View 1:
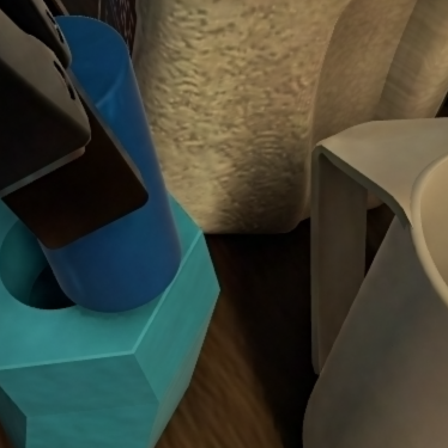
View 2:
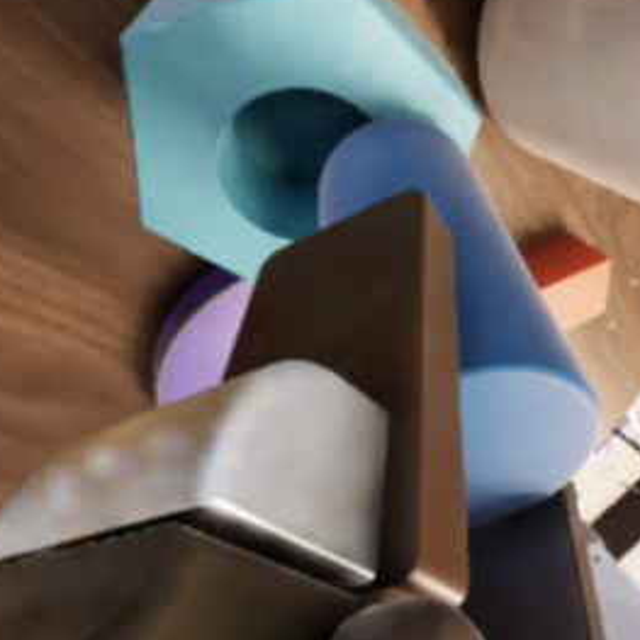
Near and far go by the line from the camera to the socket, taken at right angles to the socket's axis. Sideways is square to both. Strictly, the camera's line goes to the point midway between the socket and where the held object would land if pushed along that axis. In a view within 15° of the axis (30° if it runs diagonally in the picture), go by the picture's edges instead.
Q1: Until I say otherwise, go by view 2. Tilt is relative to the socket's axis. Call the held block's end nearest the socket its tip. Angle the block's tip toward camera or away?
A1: toward

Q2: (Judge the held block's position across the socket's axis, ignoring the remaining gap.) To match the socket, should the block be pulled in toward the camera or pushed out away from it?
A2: Pulled in

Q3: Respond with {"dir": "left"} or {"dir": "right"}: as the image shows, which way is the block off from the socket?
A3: {"dir": "right"}

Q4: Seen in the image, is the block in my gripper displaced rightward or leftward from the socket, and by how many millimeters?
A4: Rightward, 16 mm

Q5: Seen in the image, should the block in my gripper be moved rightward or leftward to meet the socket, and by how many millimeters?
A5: Leftward, 16 mm
